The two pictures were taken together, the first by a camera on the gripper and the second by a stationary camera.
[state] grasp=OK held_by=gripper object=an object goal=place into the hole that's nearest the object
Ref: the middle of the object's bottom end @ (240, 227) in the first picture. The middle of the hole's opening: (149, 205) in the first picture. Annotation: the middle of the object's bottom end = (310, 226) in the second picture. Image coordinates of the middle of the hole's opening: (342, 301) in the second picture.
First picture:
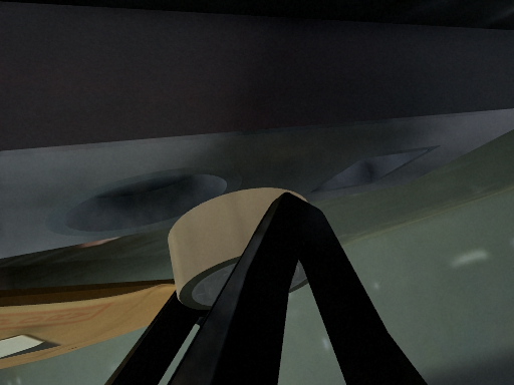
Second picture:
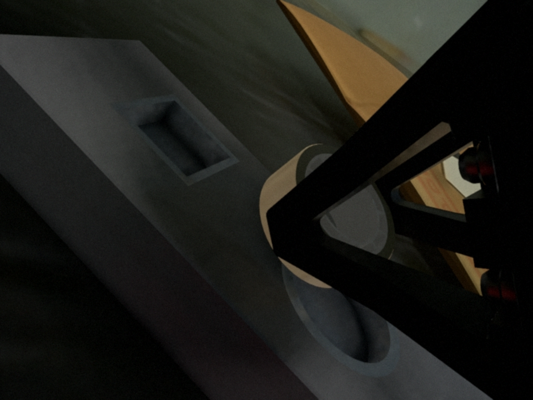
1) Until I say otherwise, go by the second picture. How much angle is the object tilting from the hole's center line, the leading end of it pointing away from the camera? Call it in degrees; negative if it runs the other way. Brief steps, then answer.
If it were straight, the object would be seen about 64° from end-on
It's seen about 51° from end-on
Its rear end leans 64 - 51 = 13° closer to the camera, so its leading end points farther from the camera
So: +13
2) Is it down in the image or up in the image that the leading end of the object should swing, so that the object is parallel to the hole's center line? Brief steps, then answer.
Leading end at (310, 226)
10 mm back along its center line: (331, 213)
If it were straight, that would be at (331, 206)
The difference has a component of 5.6 px down in the image
At about 3.2 px/mm, that's 5.6 / 3.2 = 1.7 mm
Its rear end leans asin(1.7 / 10) = 10° that way, so its leading end points up in the image
So: down
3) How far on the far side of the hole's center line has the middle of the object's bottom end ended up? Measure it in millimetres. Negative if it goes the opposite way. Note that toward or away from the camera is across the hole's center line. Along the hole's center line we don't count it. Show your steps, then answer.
The second picture: leading end at (310, 226), hole at (342, 301)
The first picture: leading end at (240, 227), hole at (149, 205)
Let g be the gap along the axis, d the offset away from the second picture's camera, and s the offset downward in the second picture
s ≈ -25.1 mm
In the second picture it looks 6.9 mm out along the axis: 0.87 g + 0.49 d + 0.05 s = 6.9
In the first picture it looks 23.5 mm across the axis (right is positive): -0.42 d - 0.91 s = 23.5
Solving: g = 10.3 mm, d = -1.6 mm
So: -1.6
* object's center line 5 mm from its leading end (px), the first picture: (244, 242)
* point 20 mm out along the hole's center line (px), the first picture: (167, 278)
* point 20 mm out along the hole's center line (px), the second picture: (387, 266)
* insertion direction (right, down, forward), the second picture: [-0.60, 0.64, 0.47]
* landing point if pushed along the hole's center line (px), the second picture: (290, 244)
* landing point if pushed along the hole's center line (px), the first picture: (230, 194)
